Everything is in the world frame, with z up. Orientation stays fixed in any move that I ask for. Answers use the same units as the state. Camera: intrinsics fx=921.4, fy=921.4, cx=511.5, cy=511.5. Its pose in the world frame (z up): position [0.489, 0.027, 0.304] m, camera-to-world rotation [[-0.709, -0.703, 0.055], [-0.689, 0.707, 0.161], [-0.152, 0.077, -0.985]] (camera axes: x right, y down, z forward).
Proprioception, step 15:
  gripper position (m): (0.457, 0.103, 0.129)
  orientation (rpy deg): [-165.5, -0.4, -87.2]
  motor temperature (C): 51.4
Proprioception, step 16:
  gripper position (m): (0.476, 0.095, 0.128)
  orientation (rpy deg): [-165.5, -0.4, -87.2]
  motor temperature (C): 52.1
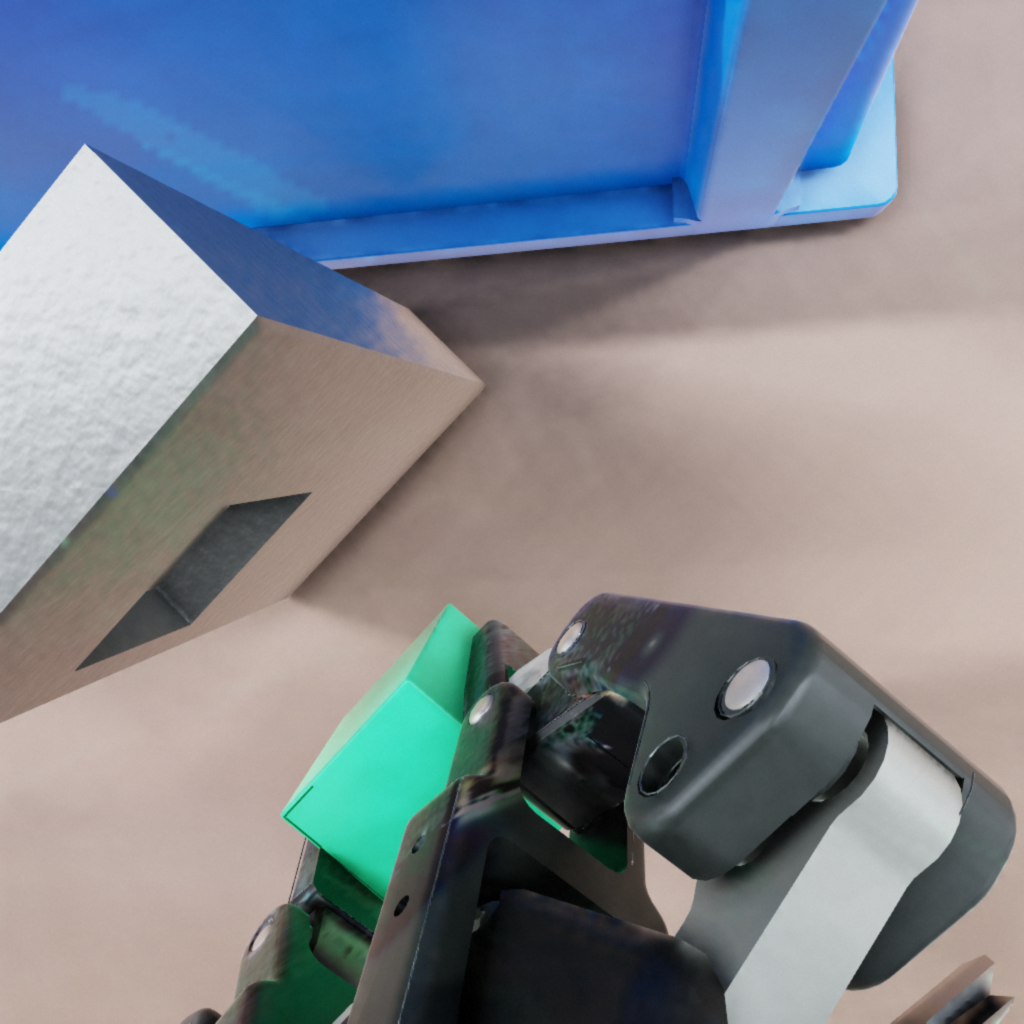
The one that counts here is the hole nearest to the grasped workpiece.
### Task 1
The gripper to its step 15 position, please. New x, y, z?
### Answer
(0.457, 0.103, 0.129)
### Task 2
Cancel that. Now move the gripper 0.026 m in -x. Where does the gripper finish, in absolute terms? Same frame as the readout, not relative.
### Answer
(0.450, 0.095, 0.128)
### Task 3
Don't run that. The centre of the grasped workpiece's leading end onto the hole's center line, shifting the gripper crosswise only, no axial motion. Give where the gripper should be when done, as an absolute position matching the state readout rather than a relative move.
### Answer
(0.476, 0.098, 0.133)
